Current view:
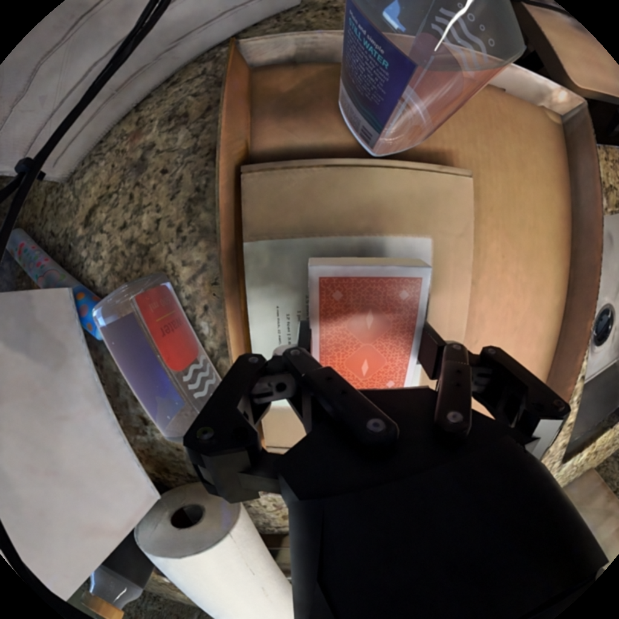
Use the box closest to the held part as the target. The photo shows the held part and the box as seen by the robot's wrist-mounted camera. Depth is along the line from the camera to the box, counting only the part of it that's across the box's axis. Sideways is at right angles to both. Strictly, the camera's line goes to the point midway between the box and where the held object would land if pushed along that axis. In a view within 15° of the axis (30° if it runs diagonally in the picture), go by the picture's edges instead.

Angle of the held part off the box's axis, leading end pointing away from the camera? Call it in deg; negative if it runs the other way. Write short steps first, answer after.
If it were straight, the held part would be seen about 21° from end-on
It's seen about 30° from end-on
Its tail end leans 30 - 21 = 9° further from the camera, so its leading end points nearer to the camera
Answer: -9
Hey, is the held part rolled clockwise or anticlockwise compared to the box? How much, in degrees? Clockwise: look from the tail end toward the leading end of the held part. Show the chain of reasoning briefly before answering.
Across its leading end, its midline runs from (310, 329) to (411, 328)
Matched to the box, that would run from (310, 330) to (411, 327)
So it's rolled about 1° clockwise
Answer: clockwise, 1 degree
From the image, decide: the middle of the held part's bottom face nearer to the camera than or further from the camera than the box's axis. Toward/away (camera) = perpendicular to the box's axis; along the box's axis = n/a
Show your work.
Leading end at (362, 329), box at (363, 331)
Gap along the axis ≈ 15.4 mm
Pushed straight on, it lands at (359, 321)
Its miss has a component of 10.3 px nearer to the camera
Scale that way ≈ 1.36 px/mm
Offset = 10.3 / 1.36 = 7.6 mm
Answer: nearer
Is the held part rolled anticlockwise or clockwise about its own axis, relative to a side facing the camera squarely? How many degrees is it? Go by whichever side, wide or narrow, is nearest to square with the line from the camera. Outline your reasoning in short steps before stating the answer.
Across its leading end, its midline runs from (310, 329) to (411, 328)
Square to the camera, that would run from (313, 344) to (411, 312)
So it's rolled about 20° clockwise
Answer: clockwise, 20 degrees
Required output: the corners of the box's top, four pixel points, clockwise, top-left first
(240, 164), (473, 168), (440, 446), (265, 451)
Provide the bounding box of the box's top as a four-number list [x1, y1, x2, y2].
[240, 164, 473, 451]
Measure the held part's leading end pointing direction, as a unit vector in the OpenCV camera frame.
[0.02, -0.41, 0.91]
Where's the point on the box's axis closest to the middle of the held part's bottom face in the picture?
(366, 339)
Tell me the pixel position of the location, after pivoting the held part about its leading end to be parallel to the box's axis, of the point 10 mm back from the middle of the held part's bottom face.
(364, 334)
